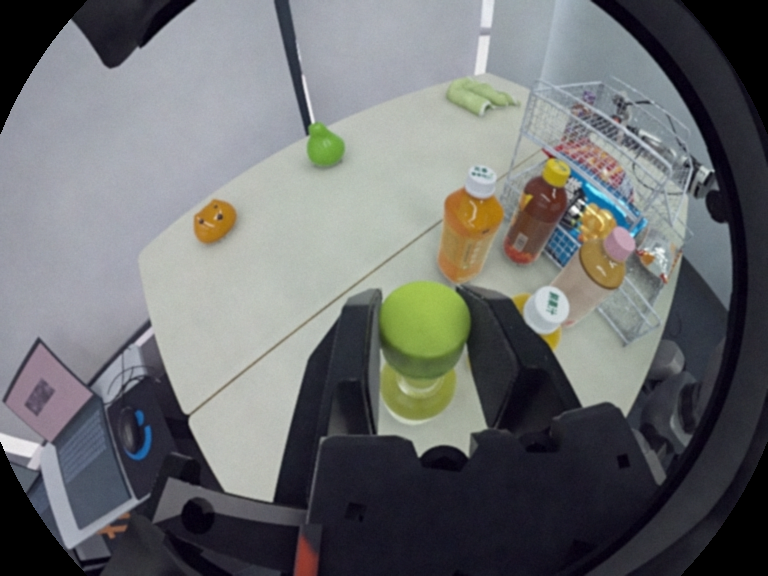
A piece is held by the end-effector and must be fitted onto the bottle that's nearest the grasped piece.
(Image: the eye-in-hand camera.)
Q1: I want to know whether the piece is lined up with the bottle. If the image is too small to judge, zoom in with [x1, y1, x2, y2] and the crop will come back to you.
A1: [340, 310, 490, 460]
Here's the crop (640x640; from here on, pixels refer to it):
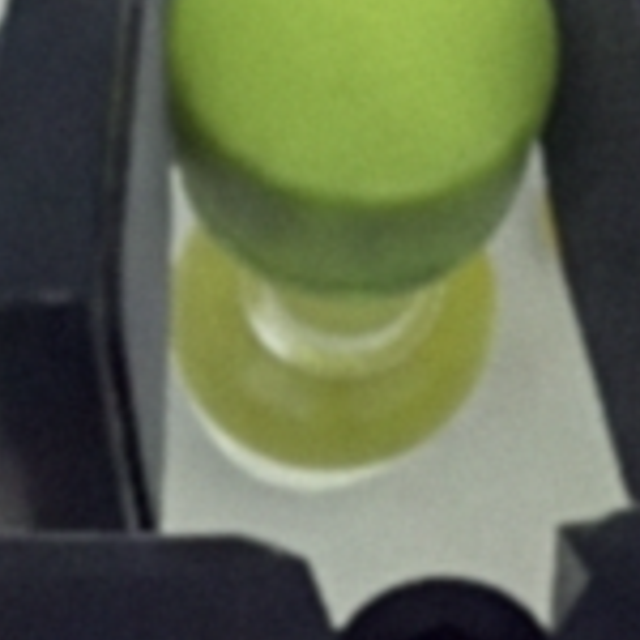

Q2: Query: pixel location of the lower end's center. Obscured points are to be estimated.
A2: (350,140)

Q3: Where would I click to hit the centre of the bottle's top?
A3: (348,253)

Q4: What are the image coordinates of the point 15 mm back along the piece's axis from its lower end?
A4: (360,44)

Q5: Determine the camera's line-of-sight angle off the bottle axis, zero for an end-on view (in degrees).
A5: 13°

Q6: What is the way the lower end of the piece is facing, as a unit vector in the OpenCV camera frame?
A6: [0.06, 0.63, 0.77]

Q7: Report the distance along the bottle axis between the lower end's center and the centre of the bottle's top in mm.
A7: Unclear from nearly end-on: about 62 to 80 mm. A side view would help.

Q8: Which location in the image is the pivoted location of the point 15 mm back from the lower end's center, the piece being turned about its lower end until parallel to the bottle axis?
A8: (362,78)

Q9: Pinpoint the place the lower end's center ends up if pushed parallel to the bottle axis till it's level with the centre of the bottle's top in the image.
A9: (319,294)

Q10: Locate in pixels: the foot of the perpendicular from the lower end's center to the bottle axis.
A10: (397,74)

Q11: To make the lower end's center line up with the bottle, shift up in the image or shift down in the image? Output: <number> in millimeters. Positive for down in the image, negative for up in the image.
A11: -5.8

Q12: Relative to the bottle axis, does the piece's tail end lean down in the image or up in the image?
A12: up

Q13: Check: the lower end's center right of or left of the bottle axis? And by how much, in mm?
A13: left, 4.4 mm

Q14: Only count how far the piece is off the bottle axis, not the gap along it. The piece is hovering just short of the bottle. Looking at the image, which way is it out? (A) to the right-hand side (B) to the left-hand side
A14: B
